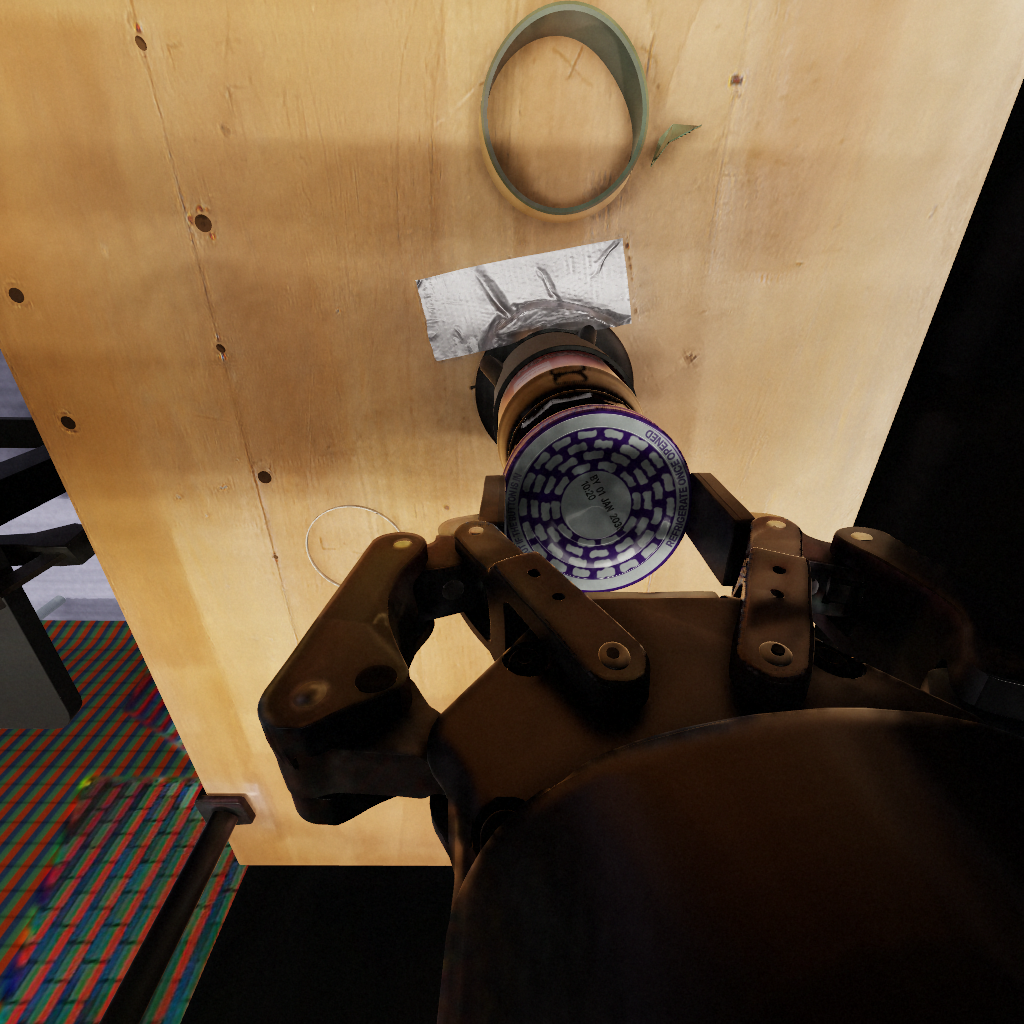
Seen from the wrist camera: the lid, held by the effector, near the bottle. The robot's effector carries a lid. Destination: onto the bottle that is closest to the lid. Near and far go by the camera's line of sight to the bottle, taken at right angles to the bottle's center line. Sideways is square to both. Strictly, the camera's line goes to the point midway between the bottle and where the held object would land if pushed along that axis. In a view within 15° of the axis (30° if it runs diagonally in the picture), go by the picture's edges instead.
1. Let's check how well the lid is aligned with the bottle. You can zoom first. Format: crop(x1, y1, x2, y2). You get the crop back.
crop(430, 320, 740, 630)
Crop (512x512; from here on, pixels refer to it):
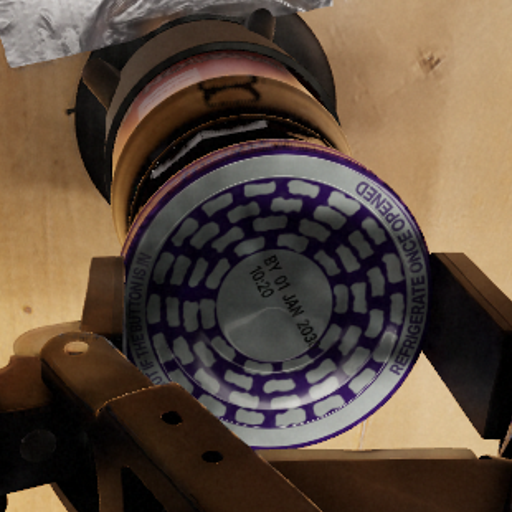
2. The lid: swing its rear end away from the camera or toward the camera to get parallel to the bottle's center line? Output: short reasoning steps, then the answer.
If it were straight, the lid would be seen about 28° from end-on
It's seen about 19° from end-on
Its rear end leans 28 - 19 = 9° toward the camera, so its leading end points away from the camera
Answer: Away
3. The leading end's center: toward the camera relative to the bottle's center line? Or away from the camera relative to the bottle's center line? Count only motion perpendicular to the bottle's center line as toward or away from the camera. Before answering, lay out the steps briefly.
Leading end at [268, 297], bottle at [250, 245]
Gap along the axis ≈ 33.2 mm
Pushed straight on, it lands at [248, 239]
Its miss has a component of 5.5 px toward the camera
Scale that way ≈ 3.6 px/mm
Offset = 5.5 / 3.6 = 1.5 mm
Answer: Toward
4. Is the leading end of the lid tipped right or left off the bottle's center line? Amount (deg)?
4° left
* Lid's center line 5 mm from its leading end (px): [272, 303]
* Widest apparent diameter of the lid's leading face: 314 px
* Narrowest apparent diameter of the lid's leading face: 294 px
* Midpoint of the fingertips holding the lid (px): [266, 286]
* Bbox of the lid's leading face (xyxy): [113, 138, 424, 438]
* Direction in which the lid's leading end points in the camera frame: [-0.01, -0.30, 0.96]
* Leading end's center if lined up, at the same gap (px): [270, 303]
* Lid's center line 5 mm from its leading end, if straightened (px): [272, 307]
